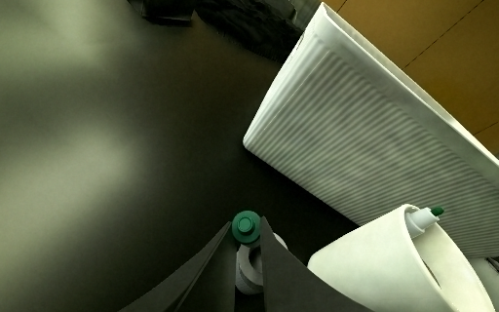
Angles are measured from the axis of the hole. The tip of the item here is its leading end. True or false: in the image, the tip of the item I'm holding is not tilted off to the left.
True

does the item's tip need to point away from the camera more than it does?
no

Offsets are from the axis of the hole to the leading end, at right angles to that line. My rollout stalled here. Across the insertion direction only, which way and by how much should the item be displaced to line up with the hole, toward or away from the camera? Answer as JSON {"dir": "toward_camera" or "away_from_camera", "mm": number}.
{"dir": "toward_camera", "mm": 8.5}

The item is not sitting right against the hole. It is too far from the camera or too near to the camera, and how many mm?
Too far from the camera, by 8.5 mm.

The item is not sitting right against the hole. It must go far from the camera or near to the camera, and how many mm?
Near to the camera, by 8.5 mm.

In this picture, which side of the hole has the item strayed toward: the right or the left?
It has strayed toward the left.

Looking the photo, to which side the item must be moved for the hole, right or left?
Right
